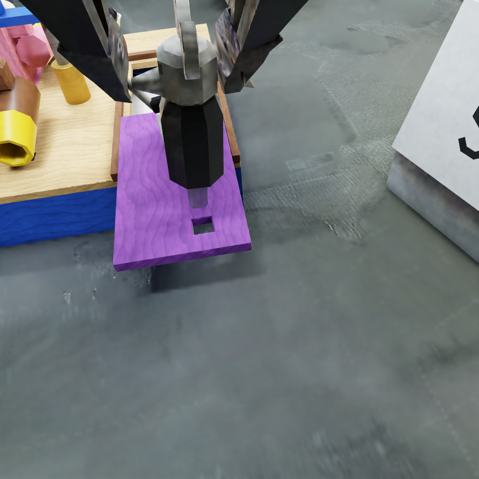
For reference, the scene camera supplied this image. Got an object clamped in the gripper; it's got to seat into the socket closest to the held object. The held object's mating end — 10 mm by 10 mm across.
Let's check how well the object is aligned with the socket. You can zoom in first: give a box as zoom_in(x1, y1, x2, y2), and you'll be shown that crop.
zoom_in(150, 150, 250, 250)
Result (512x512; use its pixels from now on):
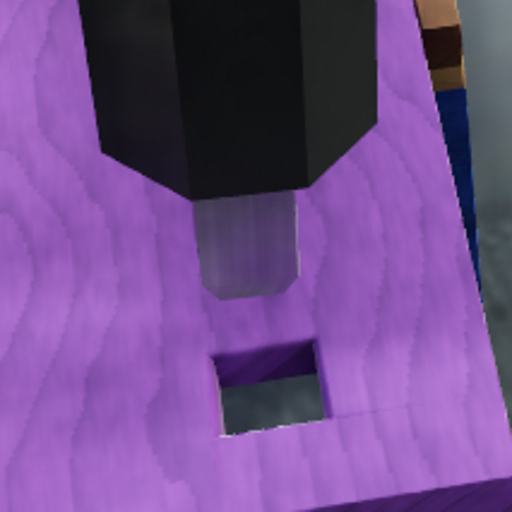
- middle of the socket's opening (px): (267, 383)
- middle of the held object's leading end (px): (248, 273)
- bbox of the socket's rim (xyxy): [209, 336, 327, 432]
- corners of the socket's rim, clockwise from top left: (209, 352), (315, 336), (327, 415), (217, 432)
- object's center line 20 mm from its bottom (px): (236, 132)
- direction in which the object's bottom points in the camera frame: [-0.02, 0.61, 0.79]
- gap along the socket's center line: 12 mm
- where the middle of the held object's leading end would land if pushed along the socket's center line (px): (264, 352)
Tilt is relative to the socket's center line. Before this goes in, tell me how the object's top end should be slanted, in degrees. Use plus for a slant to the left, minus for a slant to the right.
+5°
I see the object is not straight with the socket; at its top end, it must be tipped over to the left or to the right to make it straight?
It must be tipped to the left.
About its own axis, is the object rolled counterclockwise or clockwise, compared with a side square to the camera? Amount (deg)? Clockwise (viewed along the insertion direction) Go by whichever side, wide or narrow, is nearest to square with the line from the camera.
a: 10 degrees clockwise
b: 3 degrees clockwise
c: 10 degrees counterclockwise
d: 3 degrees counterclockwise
d
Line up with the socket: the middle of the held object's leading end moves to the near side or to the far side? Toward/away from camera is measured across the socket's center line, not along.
near side
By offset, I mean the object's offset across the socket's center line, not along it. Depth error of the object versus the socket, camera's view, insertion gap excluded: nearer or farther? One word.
farther
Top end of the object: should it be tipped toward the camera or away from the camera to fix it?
away
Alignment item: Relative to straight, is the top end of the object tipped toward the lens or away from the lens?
The top end is tipped 3° toward the lens.
